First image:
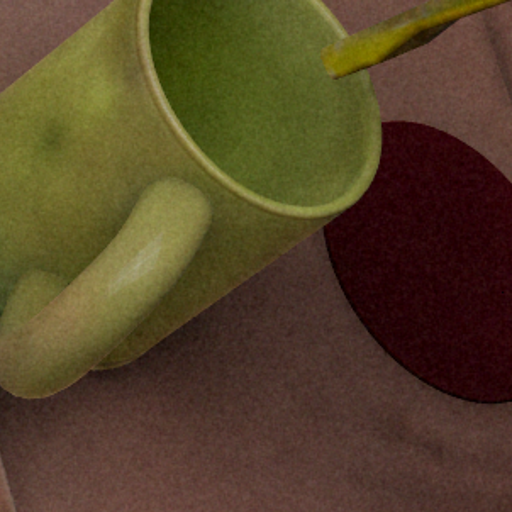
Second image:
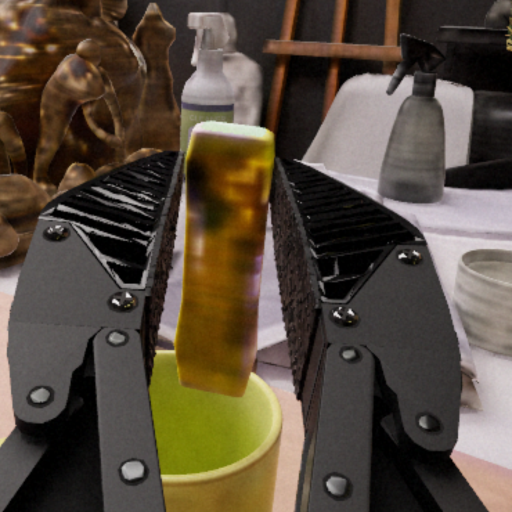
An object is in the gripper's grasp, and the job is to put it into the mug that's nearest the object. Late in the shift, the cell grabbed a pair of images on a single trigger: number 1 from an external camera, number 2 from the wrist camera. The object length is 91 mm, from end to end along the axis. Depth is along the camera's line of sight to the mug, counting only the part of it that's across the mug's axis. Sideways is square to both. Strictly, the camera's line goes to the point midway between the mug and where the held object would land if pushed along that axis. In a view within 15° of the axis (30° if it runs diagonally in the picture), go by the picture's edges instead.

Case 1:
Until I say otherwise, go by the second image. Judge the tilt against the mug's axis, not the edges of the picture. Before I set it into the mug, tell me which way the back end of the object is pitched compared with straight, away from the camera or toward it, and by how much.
Toward the camera by 12°

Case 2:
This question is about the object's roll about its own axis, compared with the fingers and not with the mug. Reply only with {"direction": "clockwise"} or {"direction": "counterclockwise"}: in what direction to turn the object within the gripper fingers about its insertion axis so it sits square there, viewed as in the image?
{"direction": "counterclockwise"}

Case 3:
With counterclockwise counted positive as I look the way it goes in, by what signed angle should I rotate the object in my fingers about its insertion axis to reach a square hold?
11°

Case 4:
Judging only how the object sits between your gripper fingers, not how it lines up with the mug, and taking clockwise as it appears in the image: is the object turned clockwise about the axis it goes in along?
Yes

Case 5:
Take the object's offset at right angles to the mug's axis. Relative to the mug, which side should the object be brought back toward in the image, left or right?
Left

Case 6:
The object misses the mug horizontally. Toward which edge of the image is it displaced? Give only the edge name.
right

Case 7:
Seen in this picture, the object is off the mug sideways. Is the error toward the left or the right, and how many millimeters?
Toward the right, 14 mm

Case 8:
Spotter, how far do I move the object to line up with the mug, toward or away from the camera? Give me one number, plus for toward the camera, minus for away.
-9 mm

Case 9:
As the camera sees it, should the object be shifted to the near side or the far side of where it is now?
the far side
